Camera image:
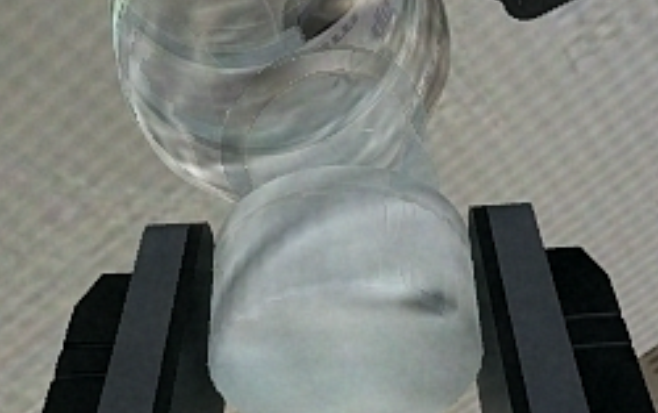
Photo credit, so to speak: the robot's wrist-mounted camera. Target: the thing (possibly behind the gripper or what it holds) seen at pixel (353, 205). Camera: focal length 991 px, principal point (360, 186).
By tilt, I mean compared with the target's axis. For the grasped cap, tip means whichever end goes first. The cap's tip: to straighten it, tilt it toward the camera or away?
Away, by 6°.
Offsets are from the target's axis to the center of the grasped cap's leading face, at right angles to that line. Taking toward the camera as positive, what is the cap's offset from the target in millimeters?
8 mm
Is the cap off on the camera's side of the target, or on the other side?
the camera's side
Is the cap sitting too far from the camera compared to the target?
No
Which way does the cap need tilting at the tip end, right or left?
Left
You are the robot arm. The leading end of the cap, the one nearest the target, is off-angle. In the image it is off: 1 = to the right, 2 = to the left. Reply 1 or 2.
1
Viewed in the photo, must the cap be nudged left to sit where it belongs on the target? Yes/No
No
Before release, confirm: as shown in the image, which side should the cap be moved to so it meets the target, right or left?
Right
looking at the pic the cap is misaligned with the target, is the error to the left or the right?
to the left
